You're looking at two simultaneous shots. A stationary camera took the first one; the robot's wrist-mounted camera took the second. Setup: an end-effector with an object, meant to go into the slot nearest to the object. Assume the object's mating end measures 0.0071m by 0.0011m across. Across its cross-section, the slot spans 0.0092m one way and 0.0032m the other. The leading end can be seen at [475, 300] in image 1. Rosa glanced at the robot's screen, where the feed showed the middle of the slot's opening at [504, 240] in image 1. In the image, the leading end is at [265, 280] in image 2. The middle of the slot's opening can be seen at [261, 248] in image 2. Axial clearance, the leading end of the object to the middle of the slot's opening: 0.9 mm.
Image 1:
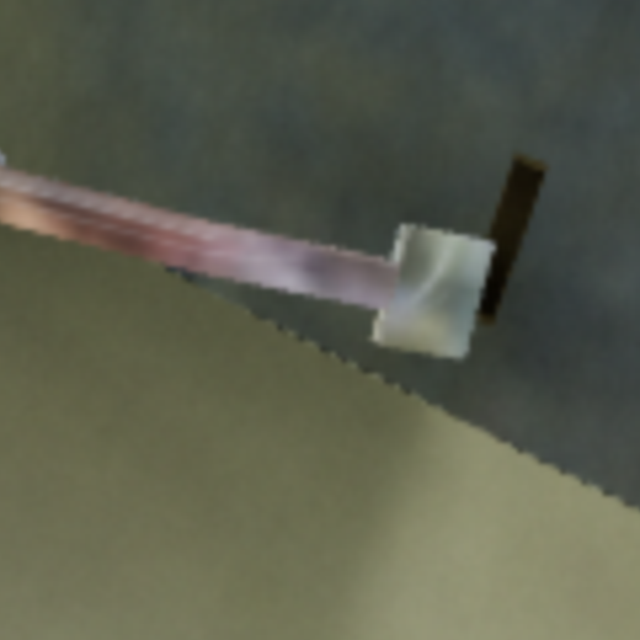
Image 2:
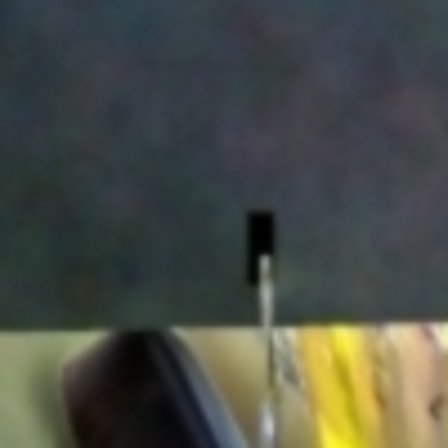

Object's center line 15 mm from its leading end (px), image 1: [263, 256]
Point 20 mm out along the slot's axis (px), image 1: [227, 149]
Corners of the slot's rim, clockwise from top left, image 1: [515, 159], [544, 172], [492, 321], [464, 307]
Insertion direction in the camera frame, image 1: [0.72, 0.14, 0.68]
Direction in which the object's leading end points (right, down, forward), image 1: [0.74, 0.07, 0.67]
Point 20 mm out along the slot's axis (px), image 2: [262, 316]
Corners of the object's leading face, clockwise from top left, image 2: [261, 254], [269, 254], [270, 305], [261, 305]
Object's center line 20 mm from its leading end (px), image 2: [268, 362]
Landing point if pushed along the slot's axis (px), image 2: [265, 277]
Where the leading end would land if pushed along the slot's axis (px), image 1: [487, 304]

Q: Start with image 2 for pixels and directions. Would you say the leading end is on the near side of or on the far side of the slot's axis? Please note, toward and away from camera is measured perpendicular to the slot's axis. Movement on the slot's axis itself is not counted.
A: Far side

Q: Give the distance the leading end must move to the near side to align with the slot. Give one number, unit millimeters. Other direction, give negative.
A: 3.9

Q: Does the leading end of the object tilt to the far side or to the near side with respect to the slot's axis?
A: Near side

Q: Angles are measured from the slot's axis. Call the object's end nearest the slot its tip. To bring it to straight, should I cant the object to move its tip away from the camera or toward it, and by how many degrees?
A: Tip away from the camera, 4.4°
